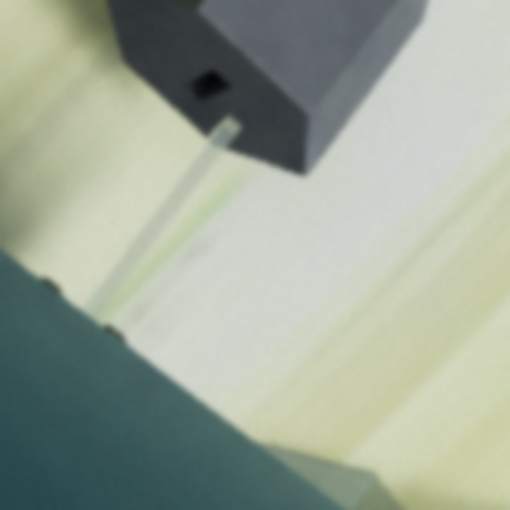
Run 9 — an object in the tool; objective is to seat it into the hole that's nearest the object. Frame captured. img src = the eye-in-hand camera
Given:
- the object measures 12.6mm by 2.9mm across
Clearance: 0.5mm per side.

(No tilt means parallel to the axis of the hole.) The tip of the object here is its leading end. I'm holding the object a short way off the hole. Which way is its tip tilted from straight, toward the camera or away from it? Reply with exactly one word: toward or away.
toward
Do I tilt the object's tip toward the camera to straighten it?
No.
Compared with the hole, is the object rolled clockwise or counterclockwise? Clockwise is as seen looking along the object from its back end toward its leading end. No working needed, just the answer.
counterclockwise
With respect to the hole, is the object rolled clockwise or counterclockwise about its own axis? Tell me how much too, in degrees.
11° counterclockwise
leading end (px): (230, 125)
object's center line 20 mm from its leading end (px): (155, 225)
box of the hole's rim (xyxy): [183, 69, 232, 101]
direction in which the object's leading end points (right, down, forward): [0.61, -0.79, 0.00]
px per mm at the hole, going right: 6.3
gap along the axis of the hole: 2.7 mm
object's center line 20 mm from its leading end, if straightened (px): (154, 221)
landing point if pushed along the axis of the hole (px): (240, 113)
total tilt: 8°
